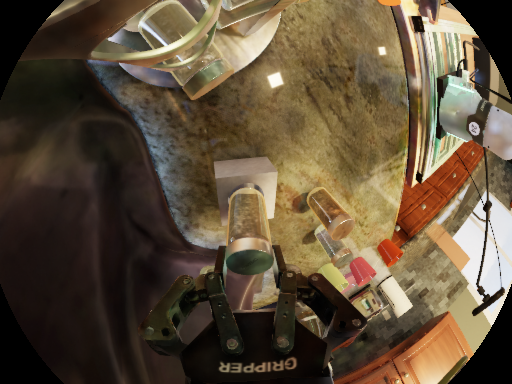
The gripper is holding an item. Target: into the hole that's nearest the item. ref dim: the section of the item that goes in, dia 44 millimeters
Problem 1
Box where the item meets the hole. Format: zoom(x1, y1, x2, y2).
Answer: zoom(190, 160, 310, 280)
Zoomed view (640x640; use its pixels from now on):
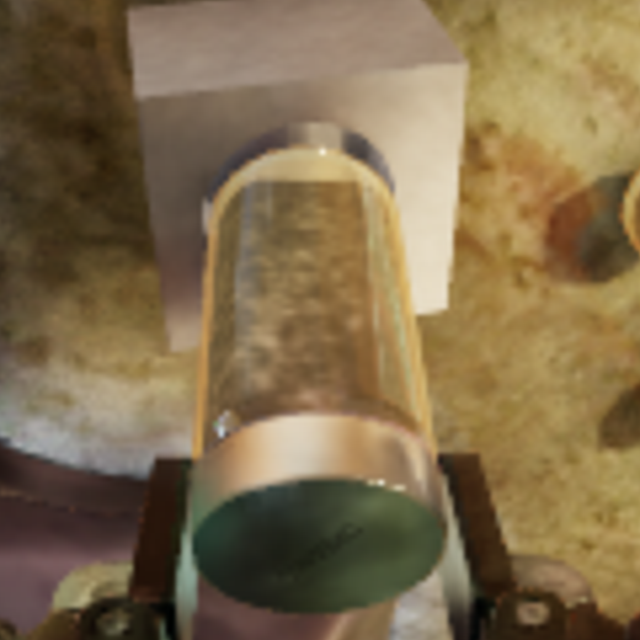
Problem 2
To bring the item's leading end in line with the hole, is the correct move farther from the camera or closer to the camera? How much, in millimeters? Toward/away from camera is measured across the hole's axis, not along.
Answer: 0.2 mm closer
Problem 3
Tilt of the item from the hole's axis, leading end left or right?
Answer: right
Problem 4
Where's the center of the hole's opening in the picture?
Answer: (300,206)
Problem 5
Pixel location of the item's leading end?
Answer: (304,219)
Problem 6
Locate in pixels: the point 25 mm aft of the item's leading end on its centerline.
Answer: (307,291)
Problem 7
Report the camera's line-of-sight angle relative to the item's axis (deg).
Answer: 38
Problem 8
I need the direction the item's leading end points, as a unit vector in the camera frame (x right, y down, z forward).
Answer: [-0.06, -0.57, 0.82]
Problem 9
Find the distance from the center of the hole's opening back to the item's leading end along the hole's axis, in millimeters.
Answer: 4.8
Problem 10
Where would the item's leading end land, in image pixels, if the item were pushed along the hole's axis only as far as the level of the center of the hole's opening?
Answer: (300,207)
